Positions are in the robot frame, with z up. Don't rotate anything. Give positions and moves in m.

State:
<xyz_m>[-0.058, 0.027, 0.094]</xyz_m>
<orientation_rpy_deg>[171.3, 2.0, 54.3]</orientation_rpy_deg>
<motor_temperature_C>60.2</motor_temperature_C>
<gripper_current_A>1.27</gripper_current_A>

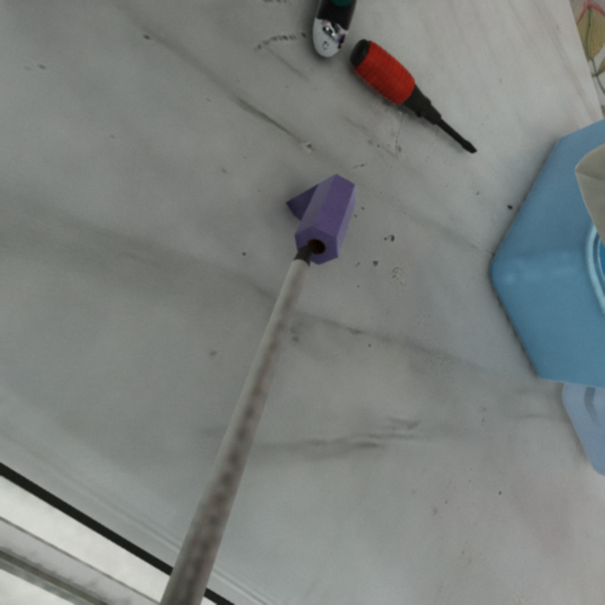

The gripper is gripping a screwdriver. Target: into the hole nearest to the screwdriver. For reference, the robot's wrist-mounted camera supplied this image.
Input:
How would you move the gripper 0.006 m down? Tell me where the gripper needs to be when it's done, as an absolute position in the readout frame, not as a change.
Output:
[-0.058, 0.027, 0.088]
